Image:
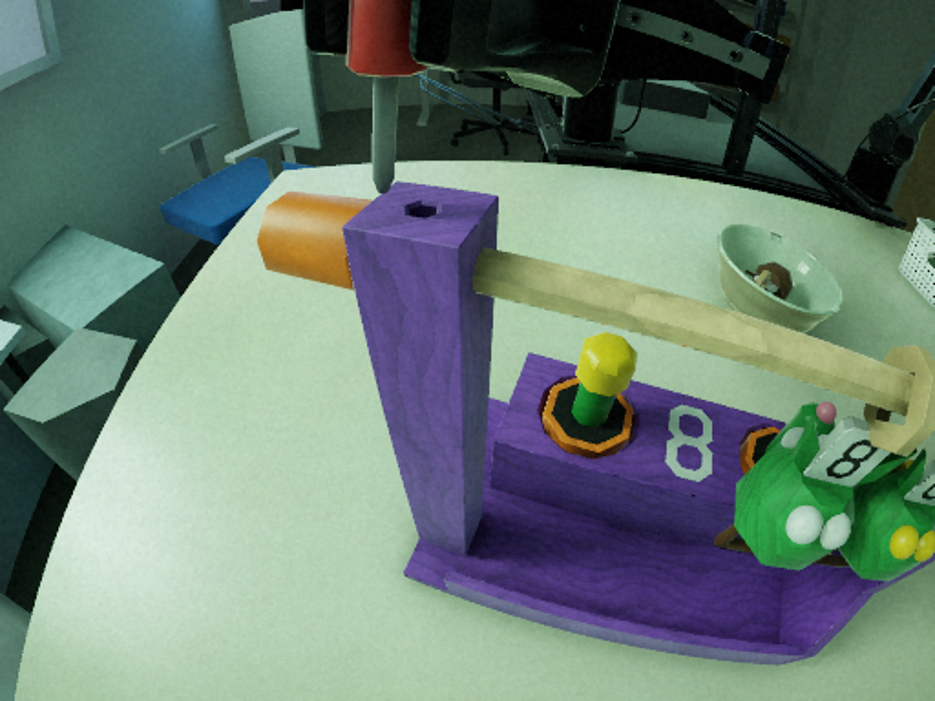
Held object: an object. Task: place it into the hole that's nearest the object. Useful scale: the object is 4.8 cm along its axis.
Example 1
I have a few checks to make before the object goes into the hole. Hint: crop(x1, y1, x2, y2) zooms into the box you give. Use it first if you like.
crop(280, 0, 530, 250)
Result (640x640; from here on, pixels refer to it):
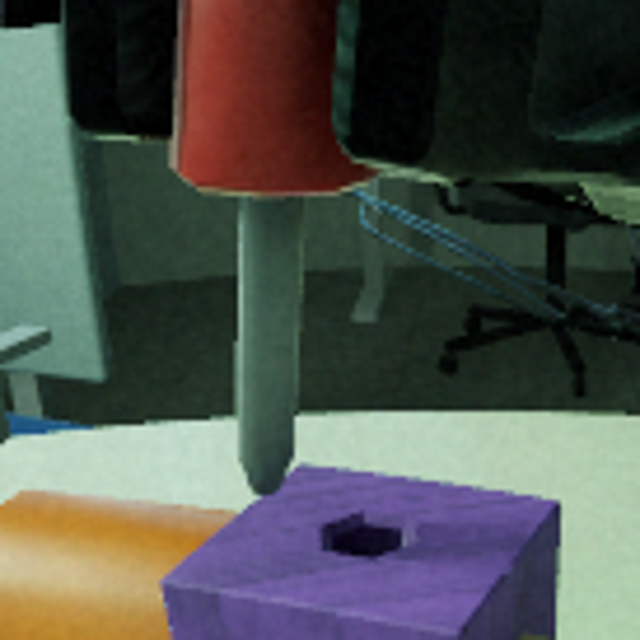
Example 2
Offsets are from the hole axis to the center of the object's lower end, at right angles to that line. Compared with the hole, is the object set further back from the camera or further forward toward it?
Further back
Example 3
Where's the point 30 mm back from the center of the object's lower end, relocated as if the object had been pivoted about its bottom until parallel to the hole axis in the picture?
[226, 97]
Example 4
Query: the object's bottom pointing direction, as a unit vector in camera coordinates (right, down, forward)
[-0.12, 0.68, 0.73]
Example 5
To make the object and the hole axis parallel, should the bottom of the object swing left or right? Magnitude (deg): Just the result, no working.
Right, 6.5°
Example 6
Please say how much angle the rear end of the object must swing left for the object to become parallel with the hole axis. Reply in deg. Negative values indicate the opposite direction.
6.5
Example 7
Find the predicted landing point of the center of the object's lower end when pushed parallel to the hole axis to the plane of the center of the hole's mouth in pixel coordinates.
[269, 532]
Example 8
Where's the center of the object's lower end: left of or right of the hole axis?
Left
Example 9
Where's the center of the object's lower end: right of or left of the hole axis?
Left
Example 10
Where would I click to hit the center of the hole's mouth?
[368, 533]
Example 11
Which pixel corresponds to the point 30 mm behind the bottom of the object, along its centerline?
[279, 96]
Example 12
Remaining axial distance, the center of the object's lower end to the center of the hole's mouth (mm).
3.5 mm
